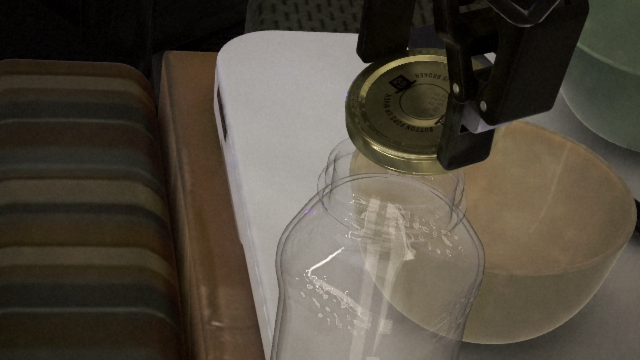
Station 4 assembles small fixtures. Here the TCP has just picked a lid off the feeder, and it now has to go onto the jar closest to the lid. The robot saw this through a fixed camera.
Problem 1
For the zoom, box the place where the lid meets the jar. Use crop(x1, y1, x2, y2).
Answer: crop(240, 0, 560, 320)
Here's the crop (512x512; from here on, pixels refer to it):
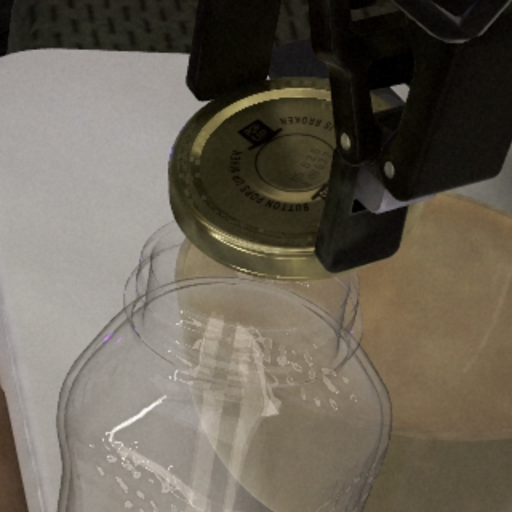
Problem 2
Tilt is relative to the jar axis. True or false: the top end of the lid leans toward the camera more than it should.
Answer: True
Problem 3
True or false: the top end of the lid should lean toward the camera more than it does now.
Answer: False
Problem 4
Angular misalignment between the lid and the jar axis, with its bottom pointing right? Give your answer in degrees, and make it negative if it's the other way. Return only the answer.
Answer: 8
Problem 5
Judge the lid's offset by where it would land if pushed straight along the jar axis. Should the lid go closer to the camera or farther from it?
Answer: Closer
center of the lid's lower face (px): (297, 188)
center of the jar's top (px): (251, 268)
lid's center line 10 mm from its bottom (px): (296, 161)
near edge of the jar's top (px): (239, 328)
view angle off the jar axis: 58 degrees
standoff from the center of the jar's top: 15.5 mm
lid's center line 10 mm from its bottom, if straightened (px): (303, 156)
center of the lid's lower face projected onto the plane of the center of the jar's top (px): (287, 238)
